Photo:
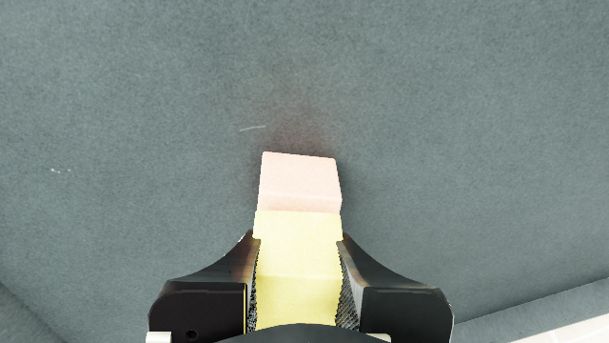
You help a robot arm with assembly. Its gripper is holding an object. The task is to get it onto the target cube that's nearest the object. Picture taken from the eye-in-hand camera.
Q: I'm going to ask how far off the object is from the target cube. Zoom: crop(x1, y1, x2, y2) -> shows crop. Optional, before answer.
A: crop(230, 130, 400, 300)
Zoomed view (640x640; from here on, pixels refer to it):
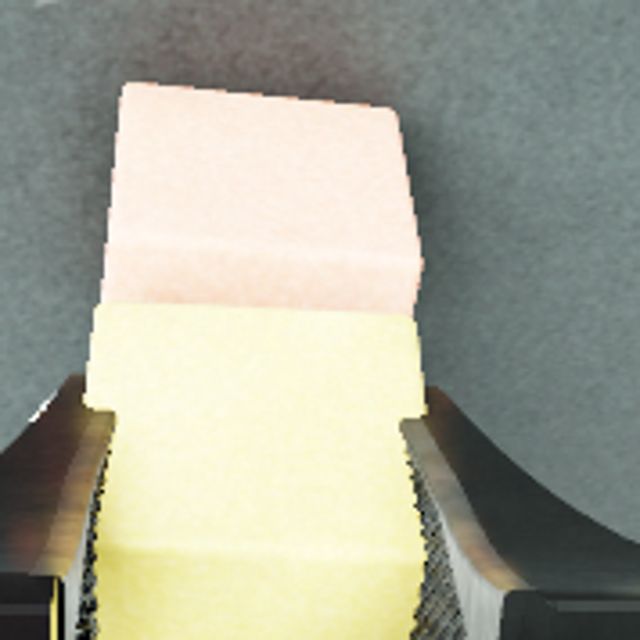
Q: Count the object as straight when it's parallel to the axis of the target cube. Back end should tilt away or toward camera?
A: toward
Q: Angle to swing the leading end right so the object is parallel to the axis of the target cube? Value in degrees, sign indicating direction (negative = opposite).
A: -1
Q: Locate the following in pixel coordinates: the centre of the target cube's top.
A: (248, 373)
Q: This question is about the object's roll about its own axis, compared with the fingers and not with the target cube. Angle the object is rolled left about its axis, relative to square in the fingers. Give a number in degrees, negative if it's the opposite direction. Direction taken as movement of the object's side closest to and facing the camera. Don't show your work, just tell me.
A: -1
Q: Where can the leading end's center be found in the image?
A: (247, 416)
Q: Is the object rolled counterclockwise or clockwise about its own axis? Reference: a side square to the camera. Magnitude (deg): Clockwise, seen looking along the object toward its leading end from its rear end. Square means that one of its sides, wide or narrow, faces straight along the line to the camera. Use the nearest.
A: 3 deg clockwise
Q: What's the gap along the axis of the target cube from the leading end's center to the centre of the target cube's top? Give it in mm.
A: 2.7 mm
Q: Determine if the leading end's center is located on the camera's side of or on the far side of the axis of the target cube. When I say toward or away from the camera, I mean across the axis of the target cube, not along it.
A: far side
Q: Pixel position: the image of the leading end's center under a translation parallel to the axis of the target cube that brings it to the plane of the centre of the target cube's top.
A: (247, 400)
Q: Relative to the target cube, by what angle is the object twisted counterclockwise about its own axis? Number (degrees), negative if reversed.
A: 4
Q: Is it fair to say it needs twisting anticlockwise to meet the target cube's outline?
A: No
